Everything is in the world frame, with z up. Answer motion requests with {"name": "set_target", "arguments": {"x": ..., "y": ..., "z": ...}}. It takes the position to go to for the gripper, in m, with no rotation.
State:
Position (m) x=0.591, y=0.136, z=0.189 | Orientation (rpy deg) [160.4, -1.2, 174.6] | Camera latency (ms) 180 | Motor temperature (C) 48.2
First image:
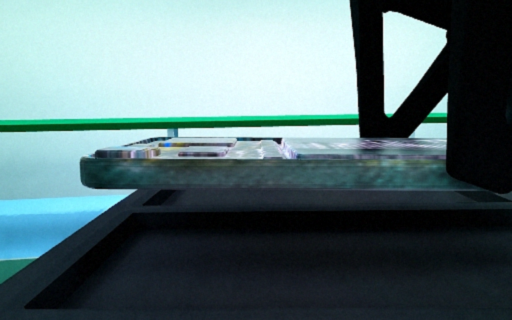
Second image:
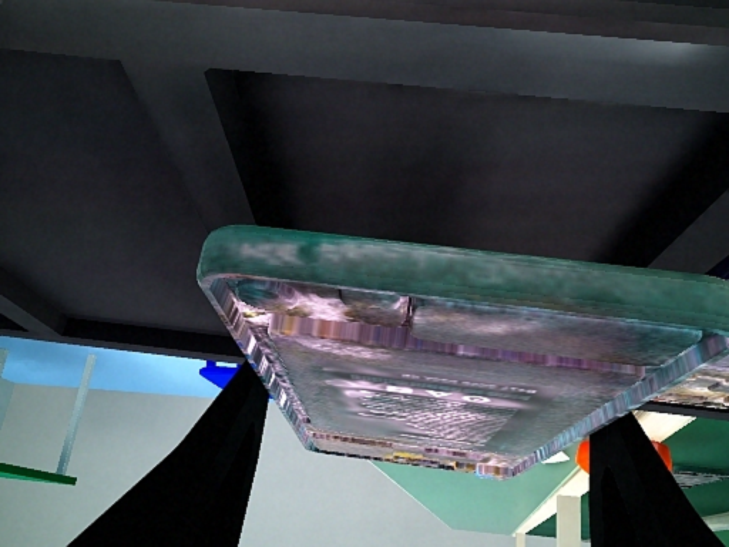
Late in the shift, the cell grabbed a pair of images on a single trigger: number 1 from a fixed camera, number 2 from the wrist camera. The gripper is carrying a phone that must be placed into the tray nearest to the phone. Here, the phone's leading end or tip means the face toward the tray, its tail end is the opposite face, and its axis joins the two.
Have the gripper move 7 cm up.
{"name": "set_target", "arguments": {"x": 0.591, "y": 0.136, "z": 0.259}}
